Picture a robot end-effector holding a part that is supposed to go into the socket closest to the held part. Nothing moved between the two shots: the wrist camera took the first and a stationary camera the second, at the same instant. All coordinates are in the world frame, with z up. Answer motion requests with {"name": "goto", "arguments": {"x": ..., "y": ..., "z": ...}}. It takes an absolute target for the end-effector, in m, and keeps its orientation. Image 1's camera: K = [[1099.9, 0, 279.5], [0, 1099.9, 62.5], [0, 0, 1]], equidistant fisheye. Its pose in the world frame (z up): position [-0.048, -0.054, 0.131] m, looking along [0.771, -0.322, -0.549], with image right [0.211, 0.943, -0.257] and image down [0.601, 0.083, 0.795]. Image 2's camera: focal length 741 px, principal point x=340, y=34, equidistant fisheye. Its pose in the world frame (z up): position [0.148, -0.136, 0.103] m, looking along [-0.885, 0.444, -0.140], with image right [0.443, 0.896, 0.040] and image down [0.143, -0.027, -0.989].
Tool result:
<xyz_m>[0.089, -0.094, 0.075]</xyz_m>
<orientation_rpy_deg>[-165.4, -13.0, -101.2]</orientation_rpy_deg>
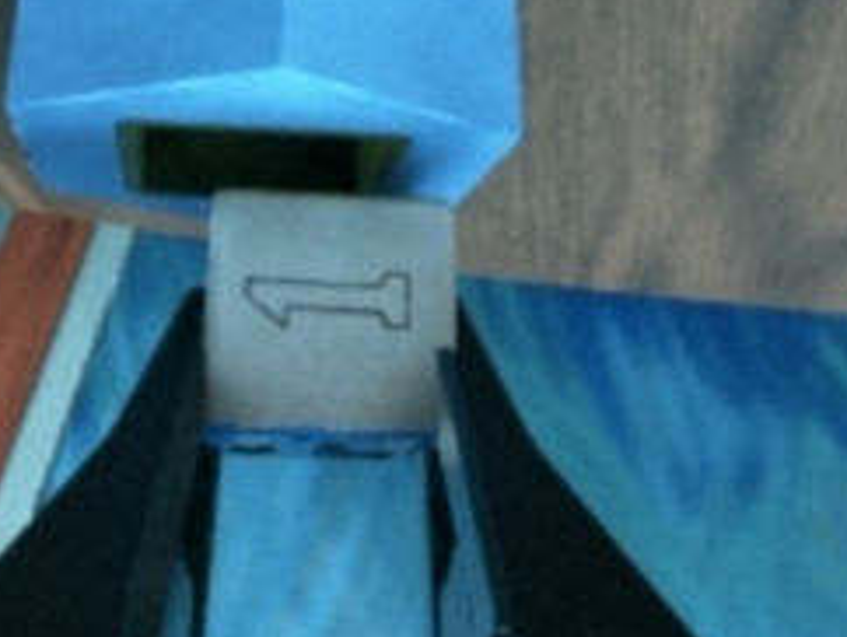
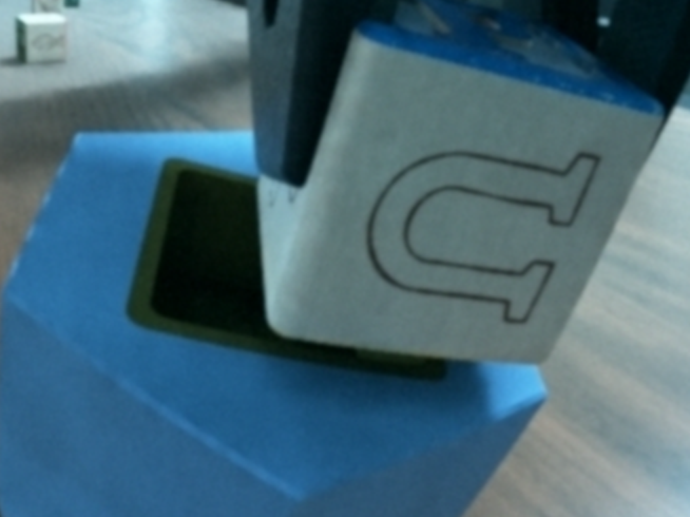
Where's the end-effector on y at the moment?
-0.094
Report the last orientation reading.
[-165.4, -13.0, -101.2]
